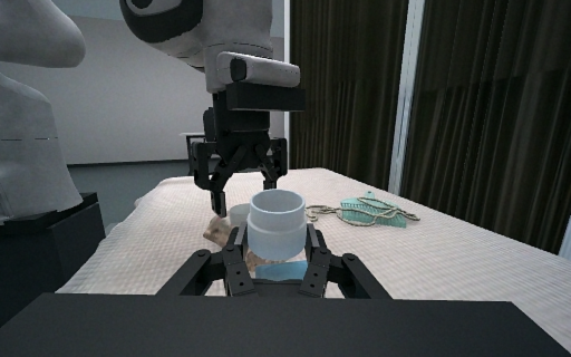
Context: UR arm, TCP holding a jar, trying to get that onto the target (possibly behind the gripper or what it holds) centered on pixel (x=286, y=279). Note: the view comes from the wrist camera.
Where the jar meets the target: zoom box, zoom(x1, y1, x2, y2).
zoom(220, 180, 380, 340)
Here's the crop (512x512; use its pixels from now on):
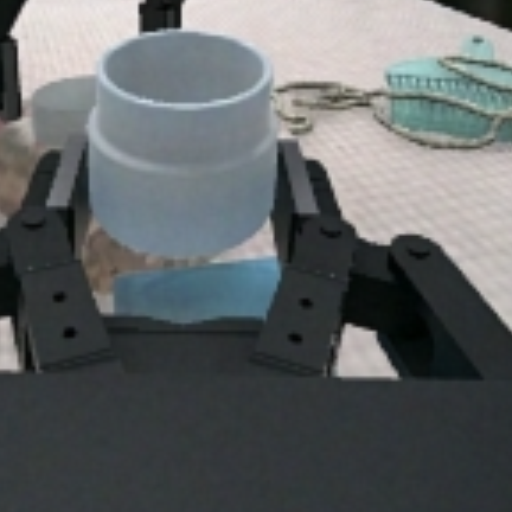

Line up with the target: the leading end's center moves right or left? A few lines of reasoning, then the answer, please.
Leading end at (182, 198), target at (214, 317)
Gap along the axis ≈ 28.4 mm
Pushed straight on, it lands at (183, 288)
Its miss has a component of 29.9 px left
Scale that way ≈ 3.62 px/mm
Offset = 29.9 / 3.62 = 8.3 mm
So: Right

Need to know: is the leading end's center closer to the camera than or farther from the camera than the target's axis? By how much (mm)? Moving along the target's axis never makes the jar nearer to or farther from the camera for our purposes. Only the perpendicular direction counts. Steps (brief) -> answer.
Leading end at (182, 198), target at (214, 317)
Gap along the axis ≈ 28.4 mm
Pushed straight on, it lands at (183, 288)
Its miss has a component of 28.6 px farther from the camera
Scale that way ≈ 2.31 px/mm
Offset = 28.6 / 2.31 = 12.4 mm
So: Farther, 12.4 mm

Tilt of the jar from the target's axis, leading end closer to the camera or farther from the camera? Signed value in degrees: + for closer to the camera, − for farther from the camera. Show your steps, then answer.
If it were straight, the jar would be seen about 61° from end-on
It's seen about 54° from end-on
Its back end leans 61 - 54 = 7° closer to the camera, so its leading end points farther from the camera
So: -7
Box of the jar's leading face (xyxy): [90, 148, 272, 260]
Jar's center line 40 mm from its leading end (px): (184, 67)
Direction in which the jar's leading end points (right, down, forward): [-0.03, 0.93, 0.36]
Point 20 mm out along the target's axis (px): (213, 250)
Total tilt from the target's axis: 8°
